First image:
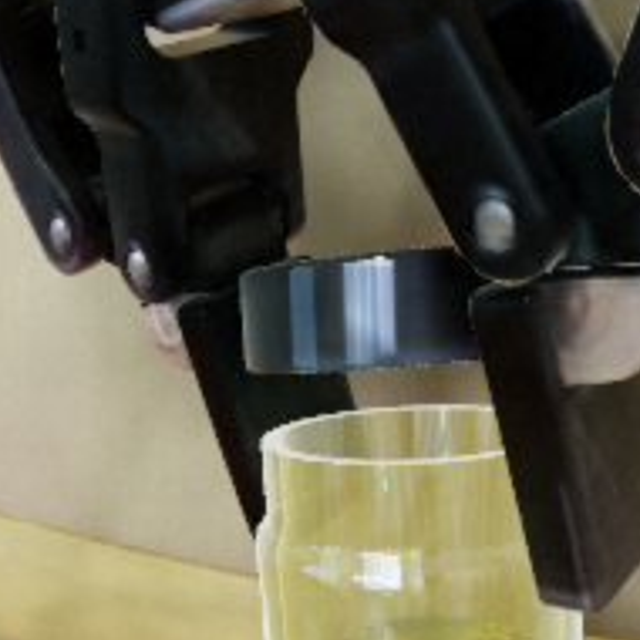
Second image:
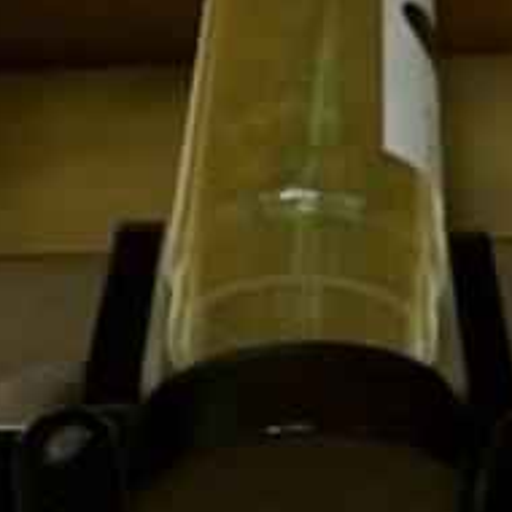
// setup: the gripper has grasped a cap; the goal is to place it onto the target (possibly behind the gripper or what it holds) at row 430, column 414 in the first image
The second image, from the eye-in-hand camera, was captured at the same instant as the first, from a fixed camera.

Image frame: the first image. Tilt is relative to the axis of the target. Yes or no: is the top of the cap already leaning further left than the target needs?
yes
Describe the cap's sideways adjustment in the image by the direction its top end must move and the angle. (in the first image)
Right, 2°
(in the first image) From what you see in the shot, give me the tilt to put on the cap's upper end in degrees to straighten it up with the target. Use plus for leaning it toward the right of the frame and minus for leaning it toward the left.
2°
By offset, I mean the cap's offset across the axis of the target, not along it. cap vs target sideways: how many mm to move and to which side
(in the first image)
1 mm, left
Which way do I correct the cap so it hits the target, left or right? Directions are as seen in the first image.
left
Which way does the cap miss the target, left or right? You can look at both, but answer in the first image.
right
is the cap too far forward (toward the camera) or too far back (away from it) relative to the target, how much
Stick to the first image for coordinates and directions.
too far back, 2 mm
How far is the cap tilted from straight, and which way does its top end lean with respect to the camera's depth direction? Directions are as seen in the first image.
3 degrees, top end away from the camera
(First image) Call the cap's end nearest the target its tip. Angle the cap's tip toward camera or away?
away
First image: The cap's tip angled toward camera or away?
toward
